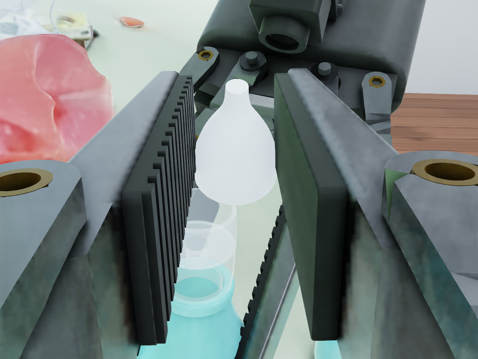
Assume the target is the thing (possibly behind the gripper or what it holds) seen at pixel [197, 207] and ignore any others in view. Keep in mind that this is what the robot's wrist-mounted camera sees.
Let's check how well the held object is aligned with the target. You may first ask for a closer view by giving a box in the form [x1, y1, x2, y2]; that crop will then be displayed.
[130, 0, 370, 240]
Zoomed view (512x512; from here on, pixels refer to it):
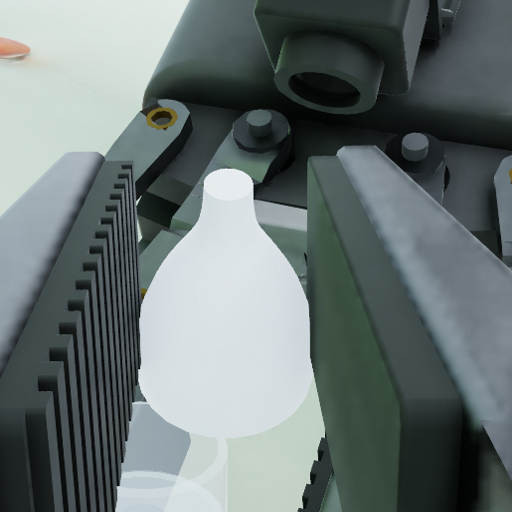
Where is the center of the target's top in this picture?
(144, 444)
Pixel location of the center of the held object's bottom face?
(224, 369)
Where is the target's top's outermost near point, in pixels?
(139, 495)
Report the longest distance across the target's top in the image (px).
169 px
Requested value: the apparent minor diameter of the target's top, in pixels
96 px
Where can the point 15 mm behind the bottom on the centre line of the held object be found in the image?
(227, 270)
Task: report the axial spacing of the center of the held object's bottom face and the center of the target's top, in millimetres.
9.5 mm
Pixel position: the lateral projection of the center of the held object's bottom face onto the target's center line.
(145, 372)
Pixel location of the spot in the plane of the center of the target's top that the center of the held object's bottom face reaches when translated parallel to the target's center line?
(220, 439)
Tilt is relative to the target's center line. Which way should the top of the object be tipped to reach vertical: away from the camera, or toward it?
away
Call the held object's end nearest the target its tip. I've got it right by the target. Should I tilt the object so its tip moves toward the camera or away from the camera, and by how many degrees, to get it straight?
Tip toward the camera, 18°
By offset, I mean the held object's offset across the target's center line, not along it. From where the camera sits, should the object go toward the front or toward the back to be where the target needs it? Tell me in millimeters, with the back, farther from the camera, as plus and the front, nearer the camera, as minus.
-1.3 mm
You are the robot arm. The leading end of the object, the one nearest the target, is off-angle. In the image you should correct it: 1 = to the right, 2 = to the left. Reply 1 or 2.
2
